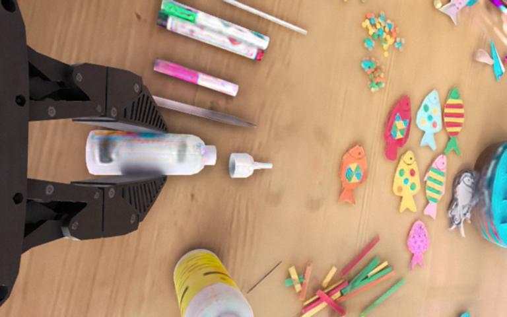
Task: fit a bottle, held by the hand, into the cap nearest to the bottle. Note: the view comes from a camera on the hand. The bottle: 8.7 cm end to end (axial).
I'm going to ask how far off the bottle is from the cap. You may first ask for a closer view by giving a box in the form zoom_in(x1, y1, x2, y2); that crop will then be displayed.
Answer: zoom_in(130, 100, 240, 210)
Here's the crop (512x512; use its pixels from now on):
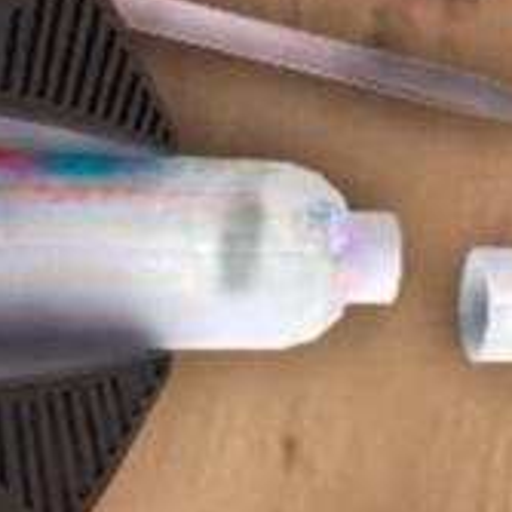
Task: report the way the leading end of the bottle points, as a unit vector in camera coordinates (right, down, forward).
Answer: [0.93, 0.02, 0.37]
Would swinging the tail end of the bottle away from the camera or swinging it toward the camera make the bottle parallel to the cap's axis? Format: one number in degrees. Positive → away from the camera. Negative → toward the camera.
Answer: 0
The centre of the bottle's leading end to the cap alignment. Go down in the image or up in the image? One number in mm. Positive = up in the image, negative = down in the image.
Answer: -8
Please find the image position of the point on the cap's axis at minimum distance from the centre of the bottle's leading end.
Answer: x=391, y=302
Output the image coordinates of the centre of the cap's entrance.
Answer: x=474, y=303
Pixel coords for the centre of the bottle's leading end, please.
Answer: x=390, y=258
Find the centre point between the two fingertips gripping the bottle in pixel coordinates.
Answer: x=91, y=251
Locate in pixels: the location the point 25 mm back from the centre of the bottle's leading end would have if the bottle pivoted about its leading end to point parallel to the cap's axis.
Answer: x=241, y=253
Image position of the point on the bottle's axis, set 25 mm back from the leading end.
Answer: x=241, y=254
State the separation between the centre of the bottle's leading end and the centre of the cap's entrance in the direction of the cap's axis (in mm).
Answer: 15
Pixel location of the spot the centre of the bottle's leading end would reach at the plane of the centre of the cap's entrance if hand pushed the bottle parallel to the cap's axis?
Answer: x=472, y=260
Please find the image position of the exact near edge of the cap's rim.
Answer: x=489, y=305
